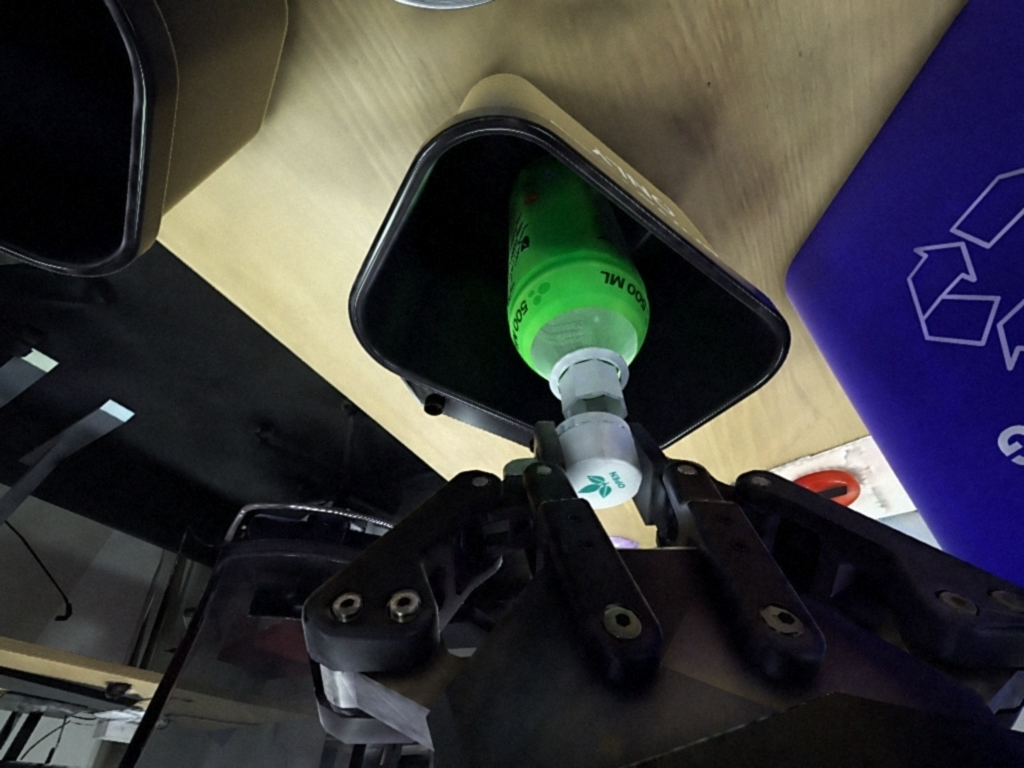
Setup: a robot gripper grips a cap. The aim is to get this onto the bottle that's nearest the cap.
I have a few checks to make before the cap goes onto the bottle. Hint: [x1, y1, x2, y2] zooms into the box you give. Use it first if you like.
[520, 360, 660, 500]
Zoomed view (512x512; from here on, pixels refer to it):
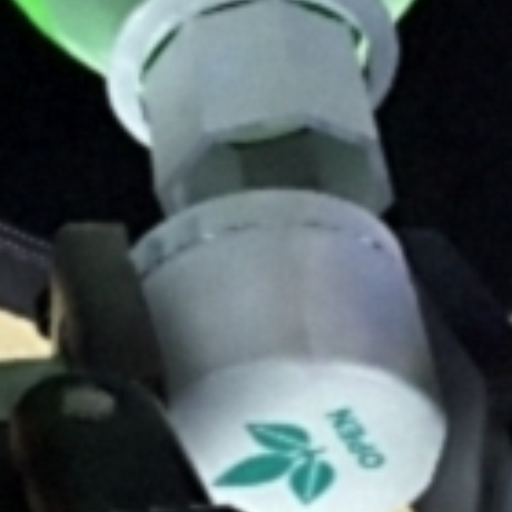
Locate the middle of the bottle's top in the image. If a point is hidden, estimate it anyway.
[275, 196]
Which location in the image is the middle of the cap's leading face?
[256, 289]
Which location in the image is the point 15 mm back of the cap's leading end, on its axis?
[279, 409]
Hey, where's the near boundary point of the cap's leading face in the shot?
[238, 189]
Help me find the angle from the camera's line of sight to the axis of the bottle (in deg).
49
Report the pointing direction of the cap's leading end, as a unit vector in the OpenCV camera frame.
[-0.01, -0.67, 0.75]
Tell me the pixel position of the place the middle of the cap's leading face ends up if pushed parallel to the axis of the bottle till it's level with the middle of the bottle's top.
[247, 231]
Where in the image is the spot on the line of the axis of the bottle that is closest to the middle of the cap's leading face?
[285, 254]
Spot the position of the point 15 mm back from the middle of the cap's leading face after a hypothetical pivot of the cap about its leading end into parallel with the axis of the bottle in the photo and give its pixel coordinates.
[276, 413]
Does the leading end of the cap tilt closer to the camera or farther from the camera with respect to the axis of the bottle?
farther
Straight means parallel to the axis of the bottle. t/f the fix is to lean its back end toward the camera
false
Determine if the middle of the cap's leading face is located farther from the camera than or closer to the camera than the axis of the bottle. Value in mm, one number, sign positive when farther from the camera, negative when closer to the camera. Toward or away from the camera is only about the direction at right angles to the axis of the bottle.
+4.8
